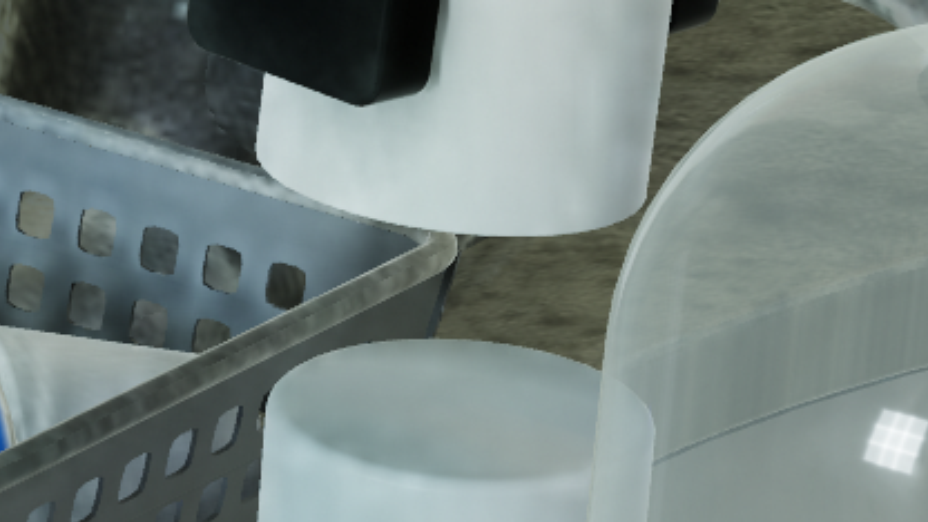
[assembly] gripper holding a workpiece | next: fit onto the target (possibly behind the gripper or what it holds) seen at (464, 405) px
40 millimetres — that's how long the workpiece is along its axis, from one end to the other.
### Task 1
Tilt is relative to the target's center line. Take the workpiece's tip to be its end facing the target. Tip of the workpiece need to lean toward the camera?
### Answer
No
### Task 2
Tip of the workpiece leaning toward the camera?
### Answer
Yes
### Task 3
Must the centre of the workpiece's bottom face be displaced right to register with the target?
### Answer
Yes
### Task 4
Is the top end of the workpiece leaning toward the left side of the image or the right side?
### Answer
Right side
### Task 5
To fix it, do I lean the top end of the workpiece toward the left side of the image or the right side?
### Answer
Left side
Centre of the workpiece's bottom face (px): (451, 172)
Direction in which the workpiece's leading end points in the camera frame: [-0.11, 0.93, 0.34]
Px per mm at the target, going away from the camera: 4.2
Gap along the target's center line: 21.3 mm
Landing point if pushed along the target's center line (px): (433, 400)
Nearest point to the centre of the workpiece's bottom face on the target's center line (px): (483, 177)
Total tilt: 3°
